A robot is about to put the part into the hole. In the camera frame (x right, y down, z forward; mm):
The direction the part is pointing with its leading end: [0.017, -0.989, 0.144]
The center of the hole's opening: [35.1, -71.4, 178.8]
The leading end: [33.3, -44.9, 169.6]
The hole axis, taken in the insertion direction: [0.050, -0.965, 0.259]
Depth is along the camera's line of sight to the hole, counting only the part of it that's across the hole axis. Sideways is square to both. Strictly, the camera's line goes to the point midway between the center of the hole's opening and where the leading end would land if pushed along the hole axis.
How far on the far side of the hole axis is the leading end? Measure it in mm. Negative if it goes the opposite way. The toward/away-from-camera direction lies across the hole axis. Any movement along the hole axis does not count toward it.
-2.0
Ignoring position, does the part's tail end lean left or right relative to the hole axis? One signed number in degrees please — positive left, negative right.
-0.6
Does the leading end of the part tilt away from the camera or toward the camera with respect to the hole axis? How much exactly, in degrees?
toward, 7.0°
